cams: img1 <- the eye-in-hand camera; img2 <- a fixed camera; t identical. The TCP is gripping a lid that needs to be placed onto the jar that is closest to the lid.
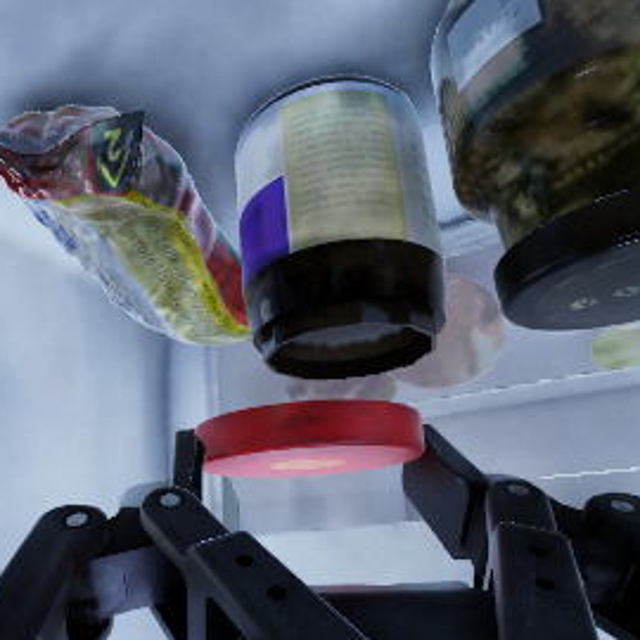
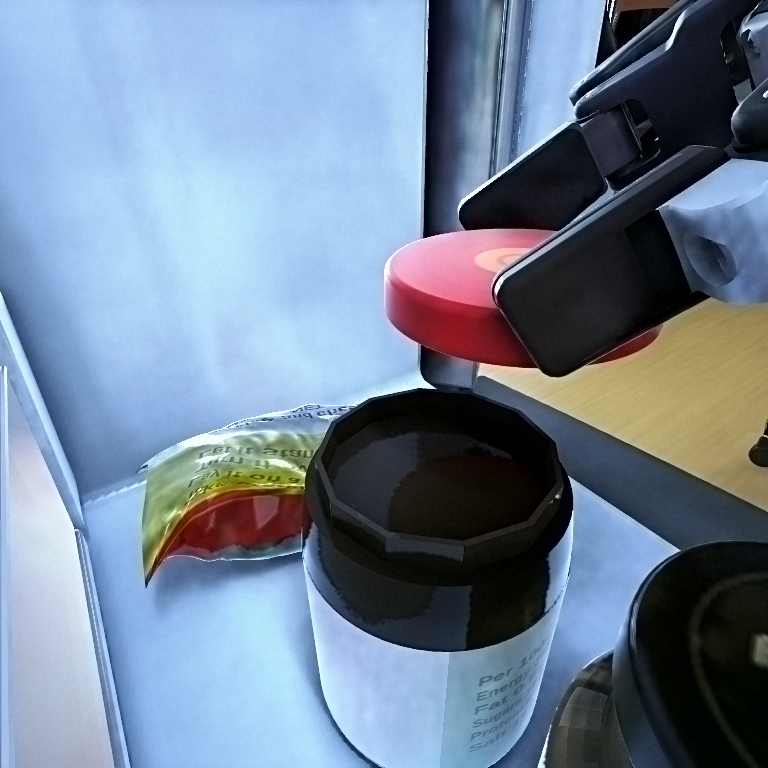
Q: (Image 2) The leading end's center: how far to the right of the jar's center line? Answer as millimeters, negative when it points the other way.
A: 15
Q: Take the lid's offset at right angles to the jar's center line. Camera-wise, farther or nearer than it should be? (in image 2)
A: Farther
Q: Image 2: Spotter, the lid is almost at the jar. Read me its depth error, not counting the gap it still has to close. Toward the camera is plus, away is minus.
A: -24 mm
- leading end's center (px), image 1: (303, 426)
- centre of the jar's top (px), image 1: (348, 355)
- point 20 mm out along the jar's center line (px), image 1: (355, 413)
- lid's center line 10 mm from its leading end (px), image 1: (306, 461)
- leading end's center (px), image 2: (515, 305)
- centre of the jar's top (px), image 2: (436, 450)
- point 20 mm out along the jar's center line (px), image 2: (440, 377)
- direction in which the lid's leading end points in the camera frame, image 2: [0.03, 0.85, 0.52]
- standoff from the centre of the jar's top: 28 mm
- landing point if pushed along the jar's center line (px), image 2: (503, 401)
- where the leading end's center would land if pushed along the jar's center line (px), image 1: (295, 335)
